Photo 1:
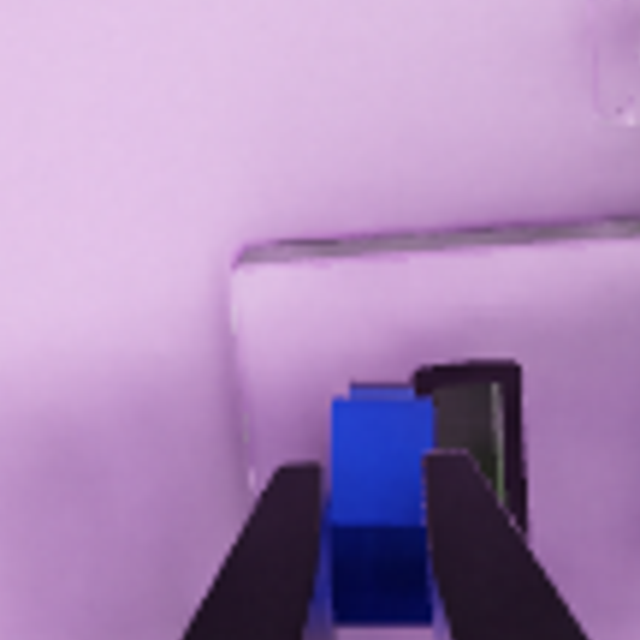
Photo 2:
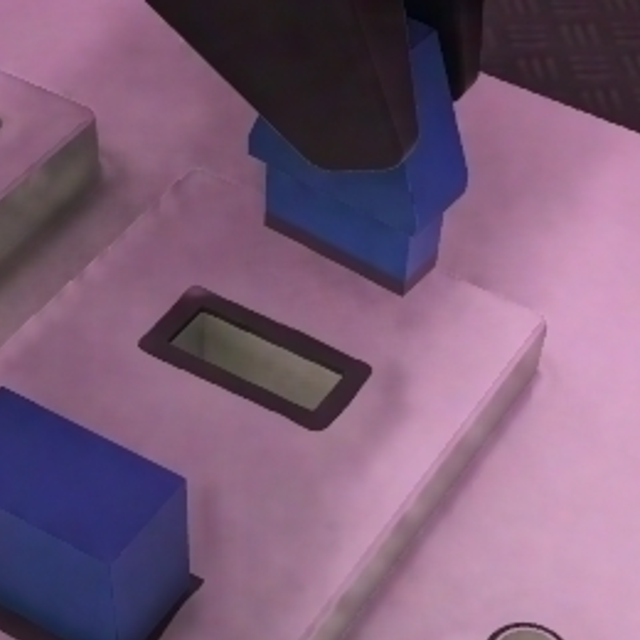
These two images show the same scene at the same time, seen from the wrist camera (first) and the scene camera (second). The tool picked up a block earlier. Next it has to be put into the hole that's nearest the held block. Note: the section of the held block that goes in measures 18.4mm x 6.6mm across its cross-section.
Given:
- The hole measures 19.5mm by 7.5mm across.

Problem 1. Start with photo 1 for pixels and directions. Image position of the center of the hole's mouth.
[471, 467]

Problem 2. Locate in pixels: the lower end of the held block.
[379, 466]

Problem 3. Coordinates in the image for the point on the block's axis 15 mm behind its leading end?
[380, 524]

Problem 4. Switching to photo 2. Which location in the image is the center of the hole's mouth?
[255, 356]

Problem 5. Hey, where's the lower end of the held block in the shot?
[349, 245]

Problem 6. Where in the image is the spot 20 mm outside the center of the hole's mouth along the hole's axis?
[260, 213]

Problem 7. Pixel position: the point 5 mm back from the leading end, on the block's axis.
[352, 208]

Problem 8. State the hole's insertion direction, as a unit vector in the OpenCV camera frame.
[-0.05, 0.60, 0.80]

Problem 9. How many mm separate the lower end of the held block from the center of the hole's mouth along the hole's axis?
11.5 mm

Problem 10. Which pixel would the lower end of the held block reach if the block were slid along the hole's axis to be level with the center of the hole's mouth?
[341, 323]

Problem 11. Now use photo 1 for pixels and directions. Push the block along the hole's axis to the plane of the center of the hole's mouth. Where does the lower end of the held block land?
[379, 429]

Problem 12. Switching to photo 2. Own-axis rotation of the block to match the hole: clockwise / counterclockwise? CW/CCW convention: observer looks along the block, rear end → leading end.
Counterclockwise

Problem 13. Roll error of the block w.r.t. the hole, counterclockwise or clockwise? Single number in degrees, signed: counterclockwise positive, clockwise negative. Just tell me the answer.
-5

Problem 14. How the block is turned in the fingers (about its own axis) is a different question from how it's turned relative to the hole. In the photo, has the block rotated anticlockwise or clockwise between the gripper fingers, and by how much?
It has rotated 5° clockwise between the fingers.

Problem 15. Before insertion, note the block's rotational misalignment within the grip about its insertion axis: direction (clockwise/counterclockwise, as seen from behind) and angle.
Clockwise, 5°

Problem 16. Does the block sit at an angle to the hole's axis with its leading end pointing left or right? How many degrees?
0 degrees

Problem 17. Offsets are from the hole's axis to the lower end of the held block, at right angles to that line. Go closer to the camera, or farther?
Closer.

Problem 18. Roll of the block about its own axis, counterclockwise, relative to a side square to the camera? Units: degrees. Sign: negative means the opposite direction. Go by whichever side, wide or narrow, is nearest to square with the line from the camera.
-32
